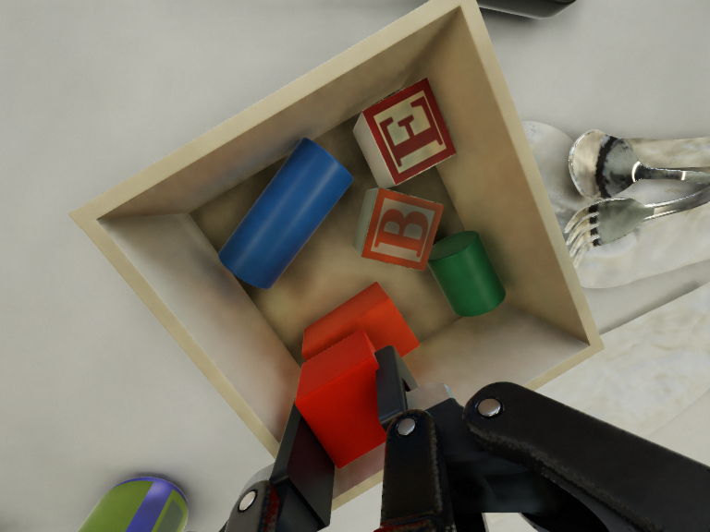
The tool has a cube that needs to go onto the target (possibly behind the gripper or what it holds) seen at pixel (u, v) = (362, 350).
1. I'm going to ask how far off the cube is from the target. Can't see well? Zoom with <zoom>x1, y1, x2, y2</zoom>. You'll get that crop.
<zoom>210, 190, 460, 440</zoom>
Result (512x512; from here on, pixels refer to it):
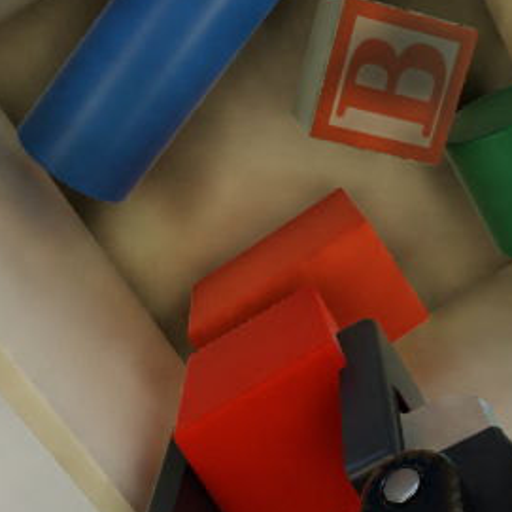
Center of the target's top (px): (312, 329)
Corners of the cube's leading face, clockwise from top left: (186, 356), (311, 282), (378, 394), (258, 466)
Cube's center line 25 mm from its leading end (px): (295, 446)
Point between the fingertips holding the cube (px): (300, 410)
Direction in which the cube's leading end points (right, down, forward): [-0.09, -0.12, 0.99]
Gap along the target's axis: 8.5 mm
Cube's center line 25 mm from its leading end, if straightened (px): (300, 459)
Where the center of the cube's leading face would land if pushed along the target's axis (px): (280, 354)

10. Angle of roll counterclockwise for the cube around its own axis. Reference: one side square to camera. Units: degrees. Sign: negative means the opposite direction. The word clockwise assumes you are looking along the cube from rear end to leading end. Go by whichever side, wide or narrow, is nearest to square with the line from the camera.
+22

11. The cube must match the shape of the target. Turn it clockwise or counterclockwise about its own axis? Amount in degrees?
Counterclockwise, 4°

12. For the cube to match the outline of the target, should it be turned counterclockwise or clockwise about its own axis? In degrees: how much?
Counterclockwise, 4°

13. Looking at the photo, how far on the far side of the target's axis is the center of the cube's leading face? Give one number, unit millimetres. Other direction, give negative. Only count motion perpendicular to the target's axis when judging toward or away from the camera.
+3.6

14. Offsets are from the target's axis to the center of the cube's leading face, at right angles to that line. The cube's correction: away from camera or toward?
Toward the camera.

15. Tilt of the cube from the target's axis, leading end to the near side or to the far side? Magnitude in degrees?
Far side, 6°

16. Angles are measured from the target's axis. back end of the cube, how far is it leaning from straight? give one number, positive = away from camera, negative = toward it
-6°
